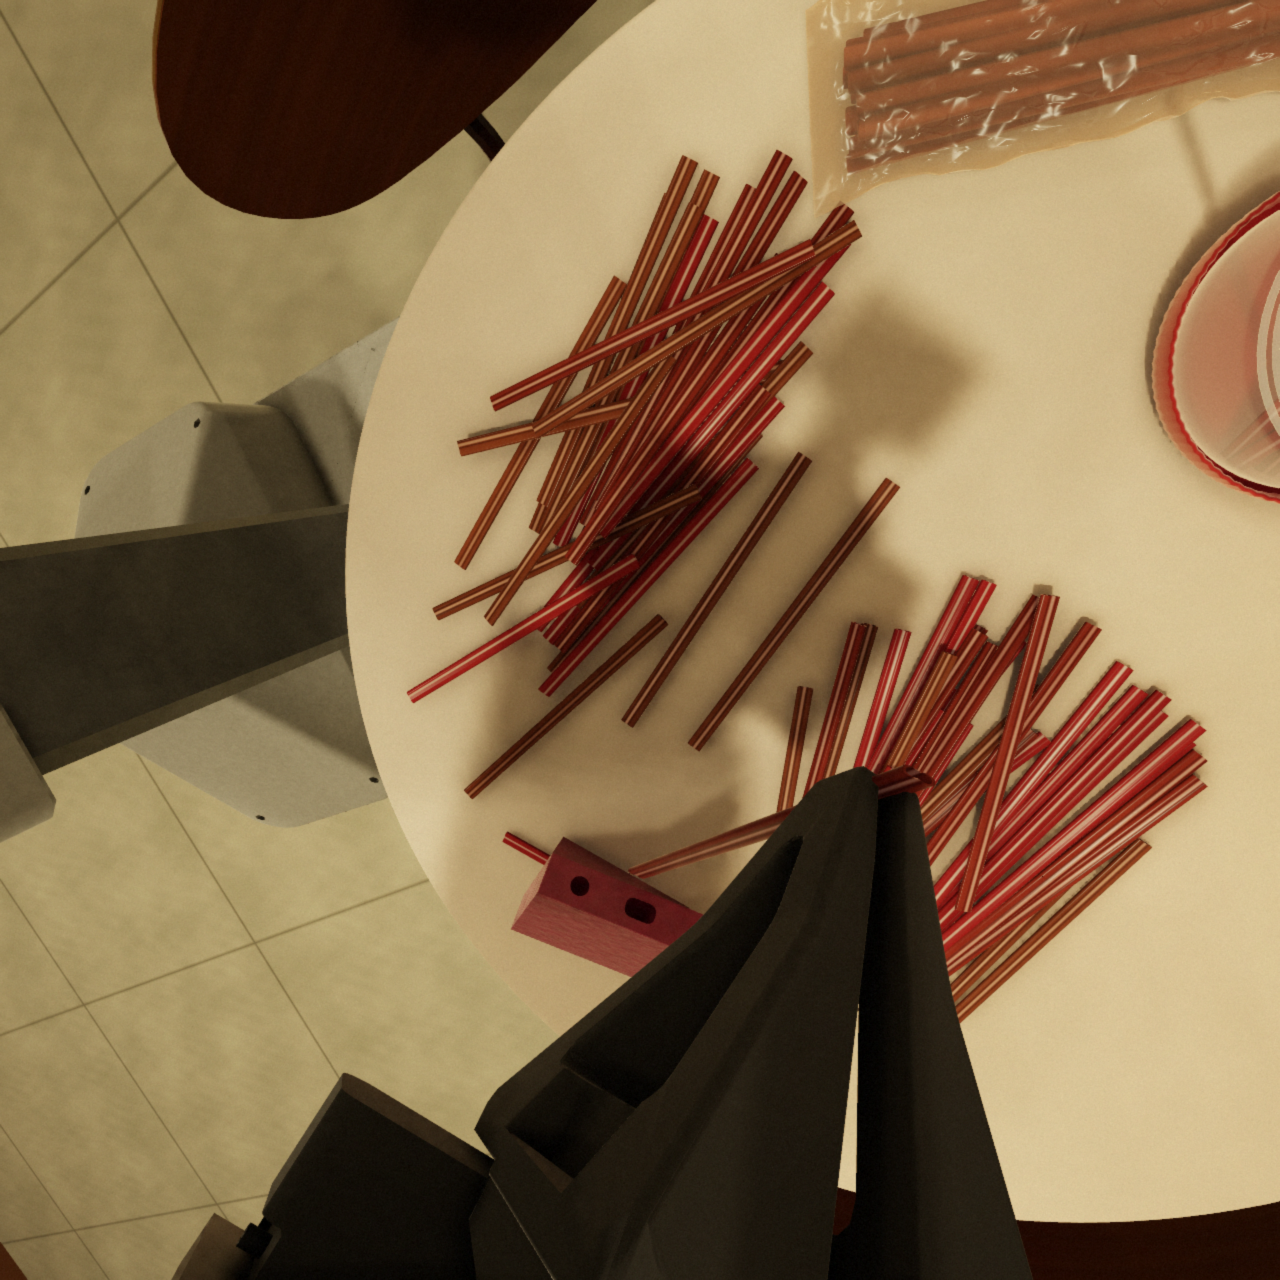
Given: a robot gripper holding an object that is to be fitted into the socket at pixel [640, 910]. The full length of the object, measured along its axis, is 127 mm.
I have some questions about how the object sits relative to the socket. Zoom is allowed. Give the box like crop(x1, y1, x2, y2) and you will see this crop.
crop(550, 800, 700, 950)
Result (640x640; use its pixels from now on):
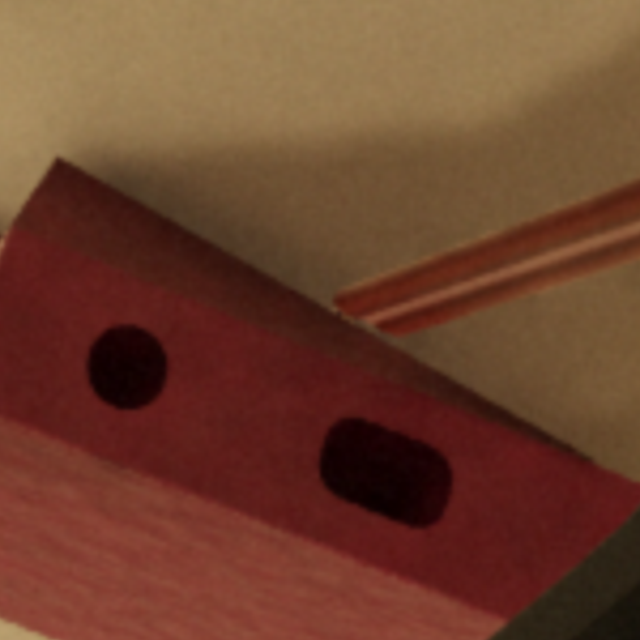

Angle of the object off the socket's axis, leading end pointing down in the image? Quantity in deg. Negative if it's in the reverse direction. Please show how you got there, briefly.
Leading end at (371, 312)
30 mm back along its center line: (532, 256)
If it were straight, that would be at (509, 185)
The difference has a component of 67.7 px down in the image
At about 15.73 px/mm, that's 67.7 / 15.73 = 4.3 mm
Its tail end leans asin(4.3 / 30) = 8° that way, so its leading end points up in the image
Answer: -8

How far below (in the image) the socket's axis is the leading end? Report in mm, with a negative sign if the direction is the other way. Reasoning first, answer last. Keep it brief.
Leading end at (371, 312), socket at (386, 472)
Gap along the axis ≈ 22.7 mm
Pushed straight in, it lands at (284, 392)
Its miss has a component of 71.8 px up in the image
Scale that way ≈ 13.39 px/mm
Offset = 71.8 / 13.39 = 5.4 mm
Answer: -5.4

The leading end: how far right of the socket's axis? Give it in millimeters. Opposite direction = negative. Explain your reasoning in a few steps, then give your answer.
Leading end at (371, 312), socket at (386, 472)
Gap along the axis ≈ 22.7 mm
Pushed straight in, it lands at (284, 392)
Its miss has a component of 102.4 px left
Scale that way ≈ 12.43 px/mm
Offset = 102.4 / 12.43 = 8.2 mm
Answer: -8.2

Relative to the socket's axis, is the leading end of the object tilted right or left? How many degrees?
3 deg left

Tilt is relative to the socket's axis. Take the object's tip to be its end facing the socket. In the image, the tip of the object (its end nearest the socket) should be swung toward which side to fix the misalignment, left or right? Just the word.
right

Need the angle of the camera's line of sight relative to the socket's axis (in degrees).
22
